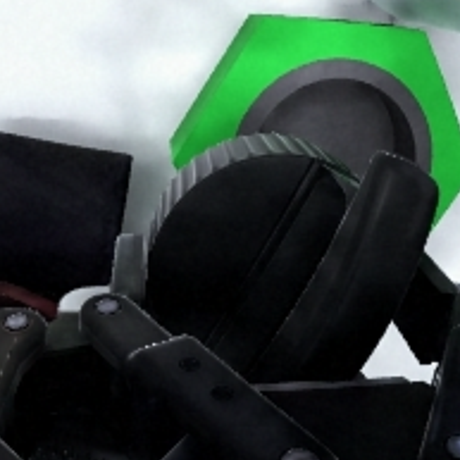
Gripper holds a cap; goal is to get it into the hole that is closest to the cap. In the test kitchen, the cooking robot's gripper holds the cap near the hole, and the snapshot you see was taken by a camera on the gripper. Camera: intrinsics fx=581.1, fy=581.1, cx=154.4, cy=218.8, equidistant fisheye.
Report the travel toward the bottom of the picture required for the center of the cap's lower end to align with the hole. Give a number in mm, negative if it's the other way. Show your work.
Leading end at (261, 240), hole at (336, 166)
Gap along the axis ≈ 52.8 mm
Pushed straight in, it lands at (237, 184)
Its miss has a component of 19.5 px toward the bottom of the picture
Scale that way ≈ 2.44 px/mm
Offset = 19.5 / 2.44 = 8.0 mm
So: -8.0
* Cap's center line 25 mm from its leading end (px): (276, 280)
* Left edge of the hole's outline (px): (249, 164)
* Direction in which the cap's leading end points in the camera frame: [0.00, -0.39, 0.92]
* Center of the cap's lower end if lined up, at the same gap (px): (384, 216)
